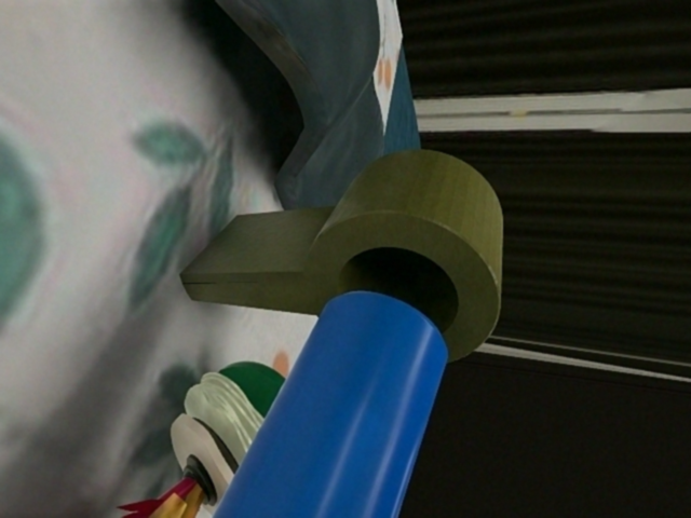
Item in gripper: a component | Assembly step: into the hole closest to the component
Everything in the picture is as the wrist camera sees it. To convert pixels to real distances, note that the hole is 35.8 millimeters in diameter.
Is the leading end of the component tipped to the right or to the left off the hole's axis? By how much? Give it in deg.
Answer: right, 4.7°

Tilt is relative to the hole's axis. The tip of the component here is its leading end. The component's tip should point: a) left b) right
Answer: a

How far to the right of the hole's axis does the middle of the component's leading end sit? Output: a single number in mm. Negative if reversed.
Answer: 0

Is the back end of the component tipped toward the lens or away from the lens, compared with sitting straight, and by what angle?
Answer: Away from the lens, 15.6°
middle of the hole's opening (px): (395, 298)
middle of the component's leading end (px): (386, 328)
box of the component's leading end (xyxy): [330, 288, 447, 362]
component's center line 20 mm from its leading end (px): (358, 394)
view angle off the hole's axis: 41.7°
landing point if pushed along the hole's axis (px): (395, 299)
